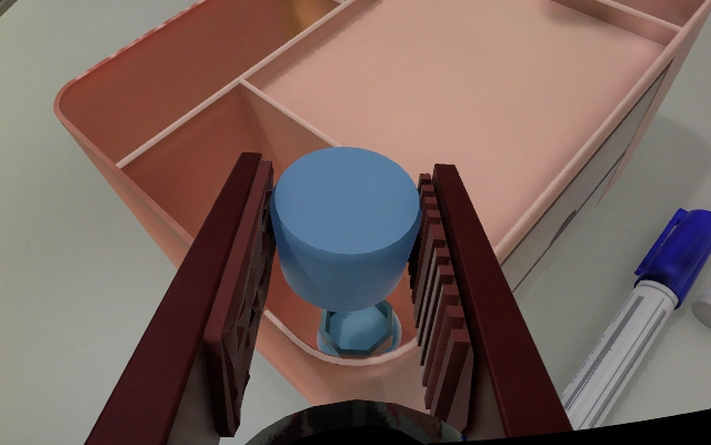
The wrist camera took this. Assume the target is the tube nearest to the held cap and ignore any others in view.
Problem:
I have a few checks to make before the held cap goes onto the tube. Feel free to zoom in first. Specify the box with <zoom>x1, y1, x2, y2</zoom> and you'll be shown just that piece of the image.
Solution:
<zoom>250, 155, 540, 445</zoom>
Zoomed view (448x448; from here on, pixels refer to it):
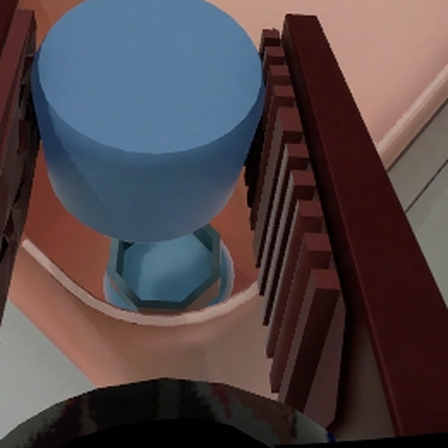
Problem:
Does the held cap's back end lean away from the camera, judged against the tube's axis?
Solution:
Yes
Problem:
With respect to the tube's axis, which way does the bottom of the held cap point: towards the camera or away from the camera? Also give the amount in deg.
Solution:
Towards, 5 degrees
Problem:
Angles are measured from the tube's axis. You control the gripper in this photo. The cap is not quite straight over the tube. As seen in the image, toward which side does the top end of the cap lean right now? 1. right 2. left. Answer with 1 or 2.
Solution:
1
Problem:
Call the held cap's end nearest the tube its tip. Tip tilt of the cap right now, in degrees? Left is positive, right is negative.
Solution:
+9°
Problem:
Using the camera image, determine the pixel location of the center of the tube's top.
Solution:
(164,253)
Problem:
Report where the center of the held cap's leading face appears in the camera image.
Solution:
(143,166)
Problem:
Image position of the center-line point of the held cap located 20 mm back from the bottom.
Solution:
(150,68)
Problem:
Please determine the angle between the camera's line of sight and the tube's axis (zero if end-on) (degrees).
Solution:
22 degrees
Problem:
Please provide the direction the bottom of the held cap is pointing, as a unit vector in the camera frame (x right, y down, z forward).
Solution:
[-0.06, 0.64, 0.77]
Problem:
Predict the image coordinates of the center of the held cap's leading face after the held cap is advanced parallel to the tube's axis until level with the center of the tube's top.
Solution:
(161,257)
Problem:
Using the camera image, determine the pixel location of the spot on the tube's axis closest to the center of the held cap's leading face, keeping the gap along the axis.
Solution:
(147,162)
